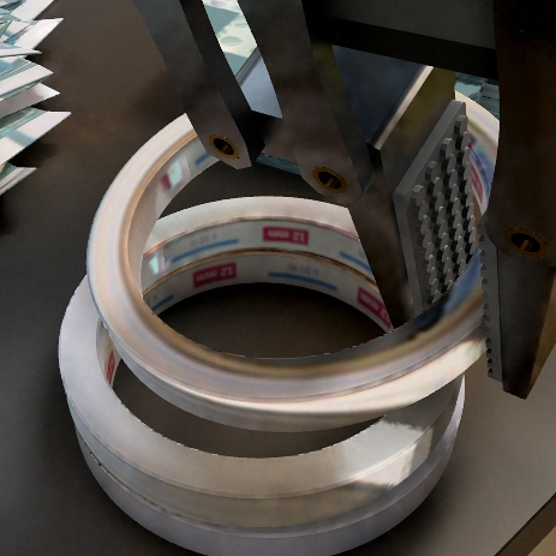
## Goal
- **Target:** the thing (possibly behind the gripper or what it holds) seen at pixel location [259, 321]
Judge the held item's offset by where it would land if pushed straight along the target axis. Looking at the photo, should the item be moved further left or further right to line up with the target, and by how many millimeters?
Further left, 10.0 mm

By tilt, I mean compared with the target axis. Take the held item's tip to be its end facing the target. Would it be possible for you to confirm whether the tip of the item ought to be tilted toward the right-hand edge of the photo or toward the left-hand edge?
It ought to be tilted toward the left-hand edge.

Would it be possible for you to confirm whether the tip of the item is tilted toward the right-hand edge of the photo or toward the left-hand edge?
It is tilted toward the right-hand edge.

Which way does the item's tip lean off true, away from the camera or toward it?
Away

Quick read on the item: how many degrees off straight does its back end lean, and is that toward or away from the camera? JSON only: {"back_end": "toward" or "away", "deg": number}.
{"back_end": "toward", "deg": 6}

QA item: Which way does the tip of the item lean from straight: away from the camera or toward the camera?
The tip leans 6° away from the camera.

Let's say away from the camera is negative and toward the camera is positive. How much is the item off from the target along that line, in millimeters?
-5.6 mm

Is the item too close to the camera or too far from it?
Too far
